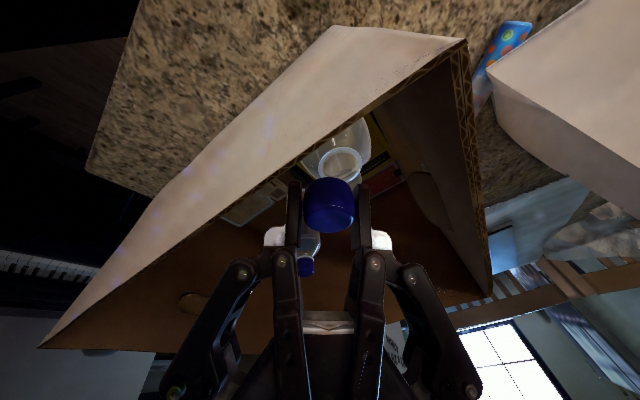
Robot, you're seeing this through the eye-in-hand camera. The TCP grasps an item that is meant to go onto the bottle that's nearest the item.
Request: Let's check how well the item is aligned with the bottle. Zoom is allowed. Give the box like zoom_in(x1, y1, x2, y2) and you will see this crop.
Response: zoom_in(260, 110, 380, 230)
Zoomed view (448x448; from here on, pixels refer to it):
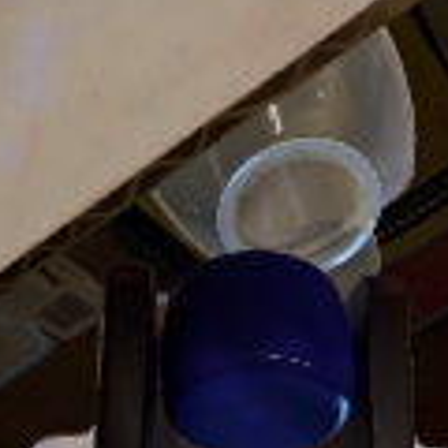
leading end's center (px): [254, 309]
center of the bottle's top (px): [318, 273]
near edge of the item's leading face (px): [232, 248]
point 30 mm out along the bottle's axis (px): [360, 399]
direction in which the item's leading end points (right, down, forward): [0.00, -0.78, 0.62]
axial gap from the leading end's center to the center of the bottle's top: 8 mm
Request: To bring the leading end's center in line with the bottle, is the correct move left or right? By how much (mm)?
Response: 13 mm right
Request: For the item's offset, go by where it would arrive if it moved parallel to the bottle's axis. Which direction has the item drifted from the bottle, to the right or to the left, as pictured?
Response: It has drifted to the left.
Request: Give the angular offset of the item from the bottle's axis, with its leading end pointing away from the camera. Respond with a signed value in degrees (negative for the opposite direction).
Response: -5
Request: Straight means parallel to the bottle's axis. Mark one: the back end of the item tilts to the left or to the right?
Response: left
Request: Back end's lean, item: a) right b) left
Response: b
